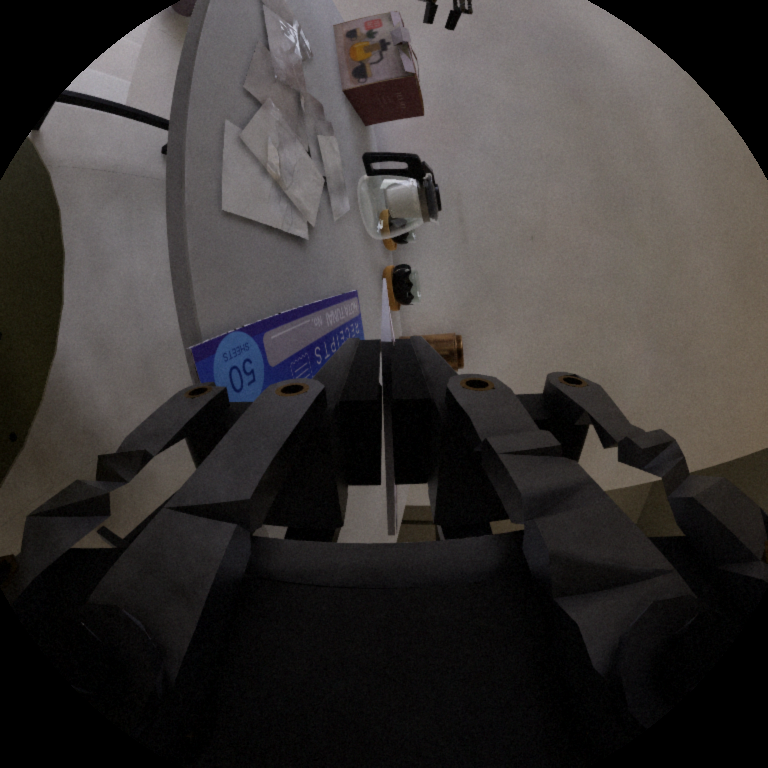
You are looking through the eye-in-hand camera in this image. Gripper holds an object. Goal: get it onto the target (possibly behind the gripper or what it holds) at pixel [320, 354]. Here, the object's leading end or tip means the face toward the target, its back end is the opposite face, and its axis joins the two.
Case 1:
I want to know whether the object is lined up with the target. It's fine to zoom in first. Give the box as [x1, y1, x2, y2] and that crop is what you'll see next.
[50, 180, 510, 640]
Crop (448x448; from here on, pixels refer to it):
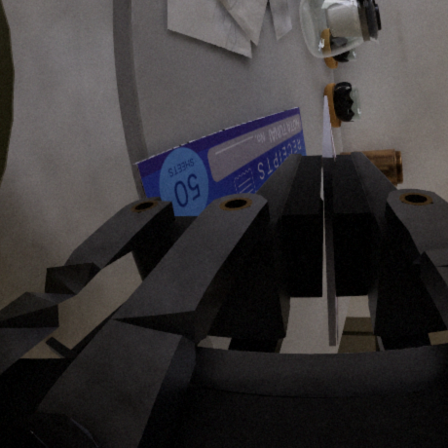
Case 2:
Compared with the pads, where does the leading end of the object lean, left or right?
Left
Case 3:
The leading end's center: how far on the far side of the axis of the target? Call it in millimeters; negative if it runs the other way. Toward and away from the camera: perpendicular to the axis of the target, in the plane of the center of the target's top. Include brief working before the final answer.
Leading end at (325, 163), target at (263, 169)
Gap along the axis ≈ 61.6 mm
Pushed straight on, it lands at (258, 170)
Its miss has a component of 5.4 px towards the camera
Scale that way ≈ 0.48 px/mm
Offset = 5.4 / 0.48 = 11.3 mm
Answer: -11.3
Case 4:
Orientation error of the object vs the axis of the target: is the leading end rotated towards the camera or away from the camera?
Towards
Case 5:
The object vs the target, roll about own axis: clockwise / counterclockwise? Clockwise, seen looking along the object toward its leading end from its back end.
Counterclockwise
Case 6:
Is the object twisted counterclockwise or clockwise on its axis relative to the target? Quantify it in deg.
3° counterclockwise
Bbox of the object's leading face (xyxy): [322, 95, 329, 346]
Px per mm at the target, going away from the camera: 0.5
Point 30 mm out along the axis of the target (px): (294, 166)
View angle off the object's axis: 90°
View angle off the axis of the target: 65°
